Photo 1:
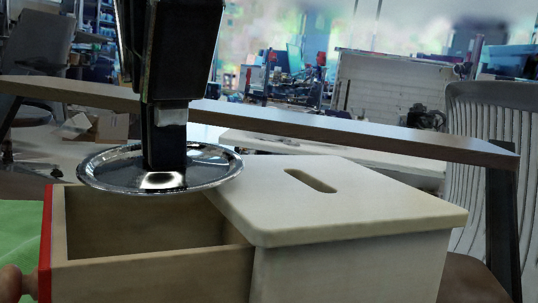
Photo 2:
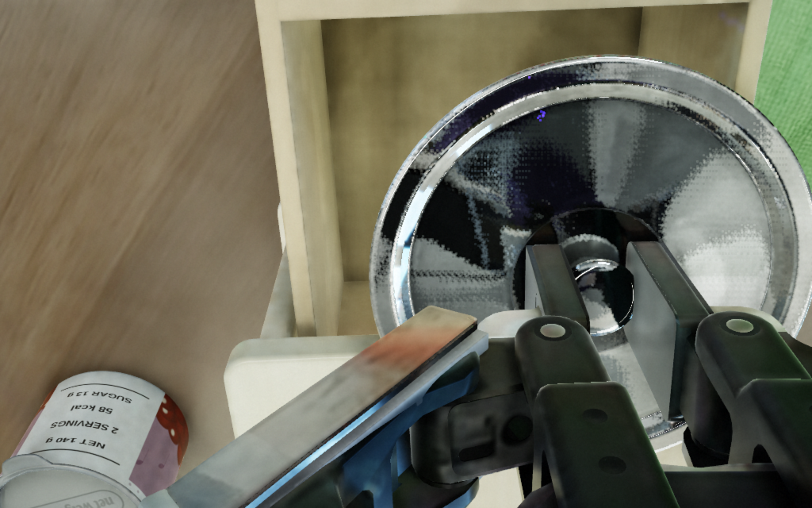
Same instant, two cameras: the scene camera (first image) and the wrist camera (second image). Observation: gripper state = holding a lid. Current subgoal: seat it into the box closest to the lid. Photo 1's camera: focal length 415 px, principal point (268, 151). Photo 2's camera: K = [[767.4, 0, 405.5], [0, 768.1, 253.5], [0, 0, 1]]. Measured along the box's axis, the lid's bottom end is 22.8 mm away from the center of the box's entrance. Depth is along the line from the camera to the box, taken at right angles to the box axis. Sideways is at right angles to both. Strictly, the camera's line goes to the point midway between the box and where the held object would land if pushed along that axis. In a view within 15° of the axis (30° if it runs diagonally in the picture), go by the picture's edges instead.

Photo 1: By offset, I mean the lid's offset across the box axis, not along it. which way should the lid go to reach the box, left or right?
right
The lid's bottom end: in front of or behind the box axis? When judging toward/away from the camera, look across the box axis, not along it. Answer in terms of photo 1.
behind
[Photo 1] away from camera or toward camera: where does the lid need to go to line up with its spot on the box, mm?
toward camera, 14.3 mm
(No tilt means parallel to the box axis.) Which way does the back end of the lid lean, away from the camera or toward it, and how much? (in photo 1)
Toward the camera, 3.9 degrees.
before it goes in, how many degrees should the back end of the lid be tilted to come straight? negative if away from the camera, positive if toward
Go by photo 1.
-3.9°
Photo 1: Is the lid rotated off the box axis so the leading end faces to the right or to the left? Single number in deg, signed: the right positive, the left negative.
6.4
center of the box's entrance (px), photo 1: (170, 211)
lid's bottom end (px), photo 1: (164, 167)
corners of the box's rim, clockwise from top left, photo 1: (63, 185), (227, 183), (293, 240), (66, 260)
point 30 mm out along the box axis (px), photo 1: (174, 162)
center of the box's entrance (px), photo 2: (507, 239)
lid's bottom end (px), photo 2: (587, 276)
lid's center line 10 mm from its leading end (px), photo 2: (595, 295)
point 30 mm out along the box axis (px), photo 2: (523, 303)
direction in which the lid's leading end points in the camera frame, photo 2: [0.04, -0.37, 0.93]
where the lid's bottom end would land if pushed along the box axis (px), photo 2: (568, 230)
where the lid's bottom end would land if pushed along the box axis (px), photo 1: (161, 202)
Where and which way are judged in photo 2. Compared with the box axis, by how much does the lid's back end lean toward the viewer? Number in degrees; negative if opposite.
7.5
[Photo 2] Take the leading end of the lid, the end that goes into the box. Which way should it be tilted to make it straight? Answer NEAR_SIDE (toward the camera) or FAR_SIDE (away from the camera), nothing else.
NEAR_SIDE
